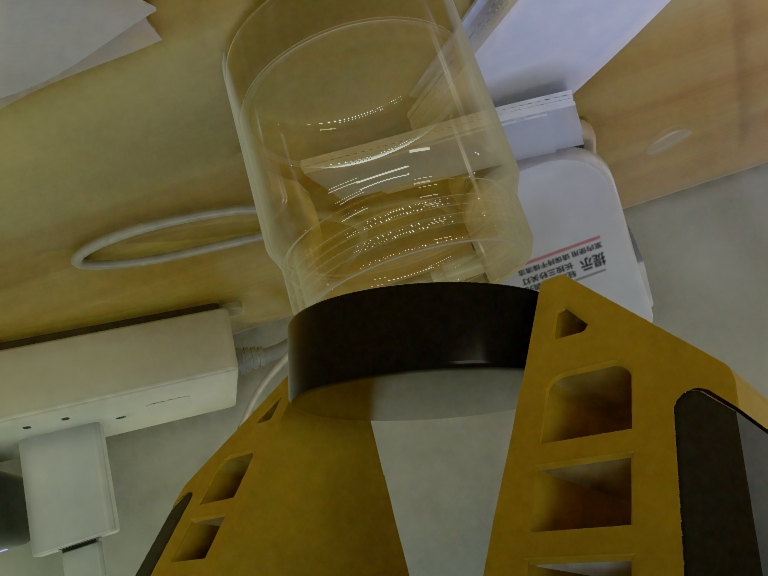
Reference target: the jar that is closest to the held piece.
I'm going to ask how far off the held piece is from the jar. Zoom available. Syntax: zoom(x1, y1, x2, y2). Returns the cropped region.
zoom(200, 90, 650, 540)
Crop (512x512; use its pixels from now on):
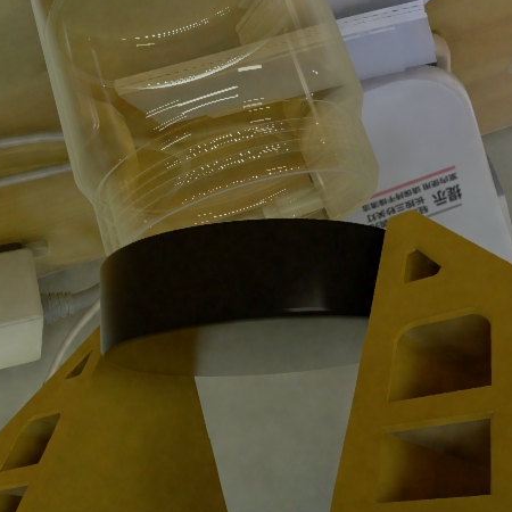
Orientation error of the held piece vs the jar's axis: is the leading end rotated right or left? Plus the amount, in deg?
12° right
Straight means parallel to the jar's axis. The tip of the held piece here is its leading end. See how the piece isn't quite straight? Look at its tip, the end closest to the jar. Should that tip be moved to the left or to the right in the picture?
Left
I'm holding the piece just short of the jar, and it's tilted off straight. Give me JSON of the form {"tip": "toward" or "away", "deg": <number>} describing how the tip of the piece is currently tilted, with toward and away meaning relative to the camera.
{"tip": "away", "deg": 4}
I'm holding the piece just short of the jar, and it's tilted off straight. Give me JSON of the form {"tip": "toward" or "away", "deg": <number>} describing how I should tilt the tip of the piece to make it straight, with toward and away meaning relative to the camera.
{"tip": "toward", "deg": 4}
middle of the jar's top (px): (246, 228)
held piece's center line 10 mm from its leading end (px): (263, 328)
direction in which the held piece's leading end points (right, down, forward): [-0.06, -0.94, 0.34]
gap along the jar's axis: 7 mm
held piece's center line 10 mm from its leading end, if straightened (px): (277, 326)
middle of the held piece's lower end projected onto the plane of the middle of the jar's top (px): (246, 227)
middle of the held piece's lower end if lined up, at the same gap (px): (258, 265)
